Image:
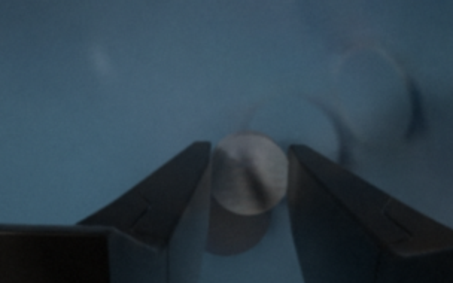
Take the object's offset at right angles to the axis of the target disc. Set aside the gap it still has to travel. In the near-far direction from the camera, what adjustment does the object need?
Move it farther from the camera.

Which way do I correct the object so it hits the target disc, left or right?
left
